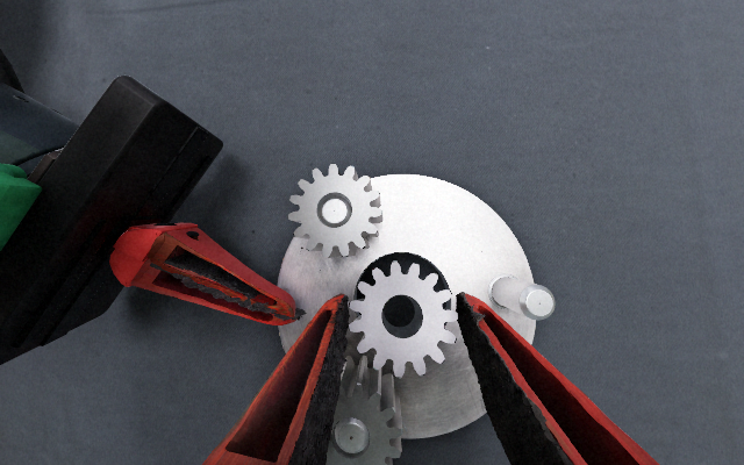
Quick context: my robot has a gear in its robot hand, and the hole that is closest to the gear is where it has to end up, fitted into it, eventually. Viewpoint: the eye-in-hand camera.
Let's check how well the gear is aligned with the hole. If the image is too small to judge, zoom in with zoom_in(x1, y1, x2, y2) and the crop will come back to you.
zoom_in(280, 210, 490, 420)
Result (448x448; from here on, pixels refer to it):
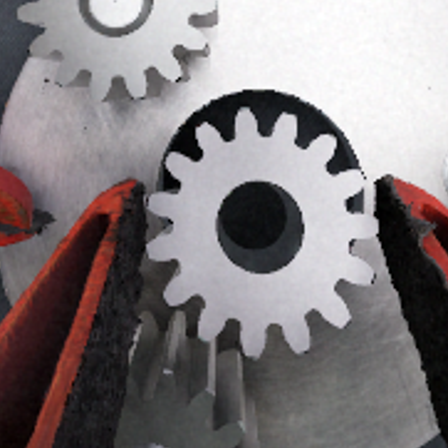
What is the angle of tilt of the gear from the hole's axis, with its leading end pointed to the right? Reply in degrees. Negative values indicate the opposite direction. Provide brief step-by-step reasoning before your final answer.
Leading end at [253, 214]
20 mm back along its center line: [258, 223]
If it were straight, that would be at [260, 243]
The difference has a component of 1.7 px to the left
At about 5.31 px/mm, that's 1.7 / 5.31 = 0.3 mm
Its tail end leans asin(0.3 / 20) = 1° that way, so its leading end points to the right
Final answer: +1
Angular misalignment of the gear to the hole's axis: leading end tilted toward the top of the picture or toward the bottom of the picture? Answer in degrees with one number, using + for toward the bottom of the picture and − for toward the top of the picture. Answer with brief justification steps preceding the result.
Leading end at [253, 214]
20 mm back along its center line: [258, 223]
If it were straight, that would be at [260, 243]
The difference has a component of 19.6 px toward the top of the picture
At about 5.45 px/mm, that's 19.6 / 5.45 = 3.6 mm
Its tail end leans asin(3.6 / 20) = 10° that way, so its leading end points toward the bottom of the picture
Final answer: +10
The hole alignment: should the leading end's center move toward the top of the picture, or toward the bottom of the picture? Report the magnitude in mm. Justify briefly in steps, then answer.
Leading end at [253, 214], hole at [259, 192]
Gap along the axis ≈ 8.4 mm
Pushed straight in, it lands at [250, 205]
Its miss has a component of 12.4 px toward the bottom of the picture
Scale that way ≈ 4.13 px/mm
Offset = 12.4 / 4.13 = 3.0 mm
Final answer: Up, 3.0 mm
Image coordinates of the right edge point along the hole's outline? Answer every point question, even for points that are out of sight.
[363, 194]
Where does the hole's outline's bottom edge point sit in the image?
[260, 299]
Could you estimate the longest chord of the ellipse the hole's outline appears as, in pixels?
210 px
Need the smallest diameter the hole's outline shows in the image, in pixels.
201 px
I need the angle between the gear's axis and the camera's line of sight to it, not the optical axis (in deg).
5 degrees
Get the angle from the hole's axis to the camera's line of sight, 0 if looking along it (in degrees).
13 degrees
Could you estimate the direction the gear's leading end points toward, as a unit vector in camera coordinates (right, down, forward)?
[0.07, 0.26, 0.96]
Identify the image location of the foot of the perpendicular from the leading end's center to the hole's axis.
[262, 201]
